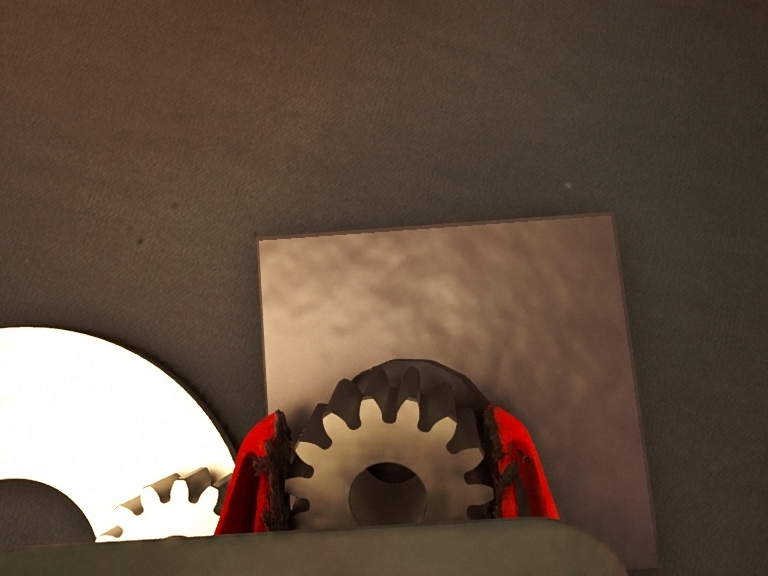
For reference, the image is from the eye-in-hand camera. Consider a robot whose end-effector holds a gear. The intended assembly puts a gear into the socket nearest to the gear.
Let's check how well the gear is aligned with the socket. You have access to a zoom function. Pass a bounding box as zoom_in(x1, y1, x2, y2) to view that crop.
zoom_in(180, 166, 590, 576)
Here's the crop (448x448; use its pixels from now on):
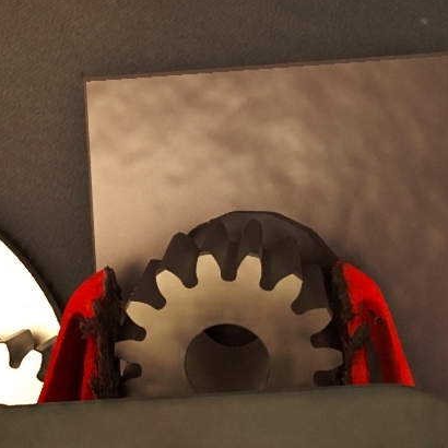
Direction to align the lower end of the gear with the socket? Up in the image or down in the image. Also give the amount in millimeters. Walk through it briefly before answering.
Leading end at (233, 312), socket at (252, 312)
Gap along the axis ≈ 8.1 mm
Pushed straight in, it lands at (231, 309)
Its miss has a component of 3.6 px up in the image
Scale that way ≈ 4.52 px/mm
Offset = 3.6 / 4.52 = 0.8 mm
=> down, 0.8 mm
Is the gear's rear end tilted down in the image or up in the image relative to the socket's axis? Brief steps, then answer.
Leading end at (233, 312)
20 mm back along its center line: (228, 352)
If it were straight, that would be at (238, 323)
The difference has a component of 29.5 px down in the image
At about 5.48 px/mm, that's 29.5 / 5.48 = 5.4 mm
Its rear end leans asin(5.4 / 20) = 16° that way, so its leading end points up in the image
=> down
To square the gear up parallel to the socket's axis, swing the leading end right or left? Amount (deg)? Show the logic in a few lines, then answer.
Leading end at (233, 312)
20 mm back along its center line: (228, 352)
If it were straight, that would be at (238, 323)
The difference has a component of 9.4 px left
At about 5.31 px/mm, that's 9.4 / 5.31 = 1.8 mm
Its rear end leans asin(1.8 / 20) = 5° that way, so its leading end points right
=> left, 5 degrees
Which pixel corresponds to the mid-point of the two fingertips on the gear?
(229, 289)
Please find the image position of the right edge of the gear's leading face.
(332, 315)
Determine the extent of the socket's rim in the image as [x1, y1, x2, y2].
[150, 210, 353, 418]
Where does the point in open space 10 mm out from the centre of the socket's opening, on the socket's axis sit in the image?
(256, 317)
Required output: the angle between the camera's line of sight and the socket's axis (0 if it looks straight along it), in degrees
7 degrees
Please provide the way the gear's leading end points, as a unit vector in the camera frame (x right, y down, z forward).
[0.06, -0.13, 0.99]
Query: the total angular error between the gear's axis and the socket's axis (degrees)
16 degrees
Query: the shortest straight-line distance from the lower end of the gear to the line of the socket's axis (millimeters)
4.8 mm
